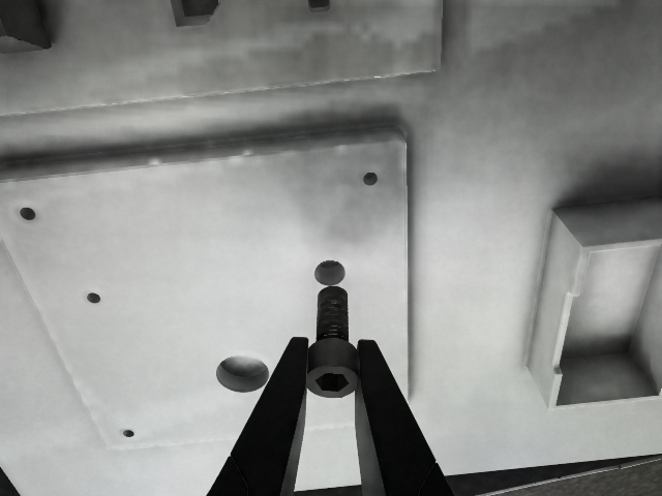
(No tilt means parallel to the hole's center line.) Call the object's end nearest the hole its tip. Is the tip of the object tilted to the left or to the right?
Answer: The tip is tilted to the right.
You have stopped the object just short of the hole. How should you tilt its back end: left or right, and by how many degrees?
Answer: Right, 4°
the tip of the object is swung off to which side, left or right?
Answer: right
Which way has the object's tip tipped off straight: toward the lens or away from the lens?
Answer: Toward the lens, by 6°.
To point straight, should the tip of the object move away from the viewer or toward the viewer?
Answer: away
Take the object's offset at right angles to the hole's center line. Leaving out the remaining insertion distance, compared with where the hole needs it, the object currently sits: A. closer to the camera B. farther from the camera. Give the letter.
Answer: A
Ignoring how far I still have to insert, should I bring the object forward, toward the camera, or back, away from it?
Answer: I should bring it back.
